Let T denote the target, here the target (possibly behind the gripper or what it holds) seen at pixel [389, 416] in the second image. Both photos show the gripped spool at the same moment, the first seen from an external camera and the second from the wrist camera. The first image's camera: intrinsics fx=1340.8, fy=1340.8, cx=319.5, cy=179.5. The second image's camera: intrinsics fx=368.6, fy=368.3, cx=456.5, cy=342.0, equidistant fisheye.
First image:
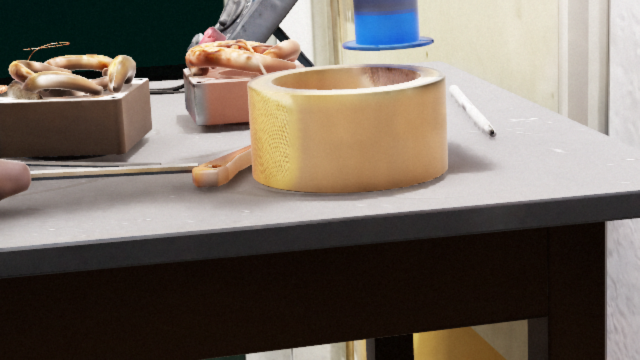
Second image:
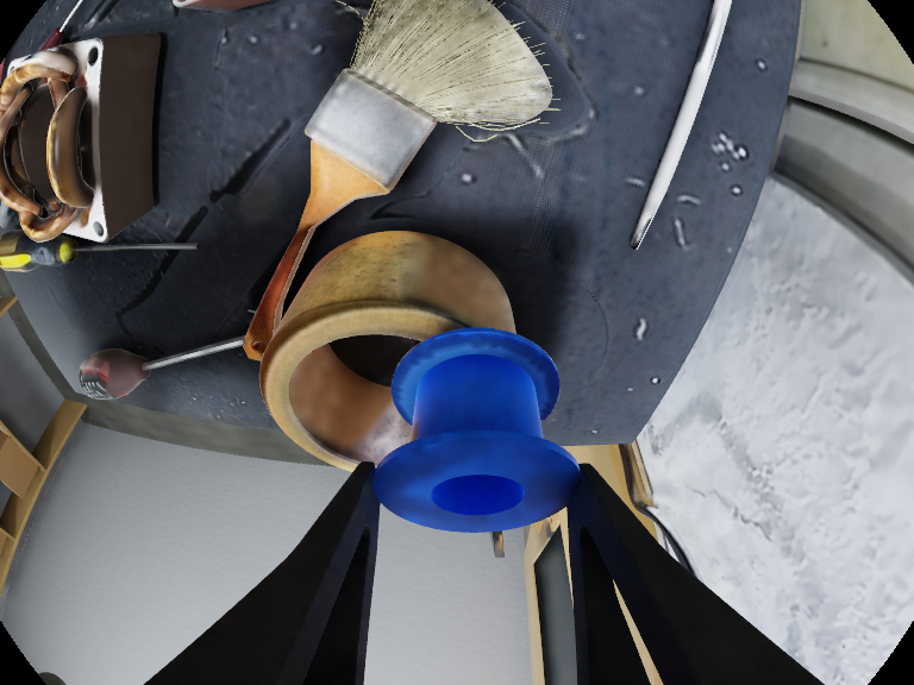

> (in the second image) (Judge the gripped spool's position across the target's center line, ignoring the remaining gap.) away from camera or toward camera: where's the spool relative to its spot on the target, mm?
toward camera, 30 mm

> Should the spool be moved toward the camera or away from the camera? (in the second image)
away from the camera

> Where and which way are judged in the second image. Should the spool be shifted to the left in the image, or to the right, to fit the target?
It should be shifted to the left.

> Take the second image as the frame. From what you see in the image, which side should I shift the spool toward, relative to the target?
The left

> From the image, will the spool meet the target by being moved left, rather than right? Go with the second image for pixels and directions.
Yes
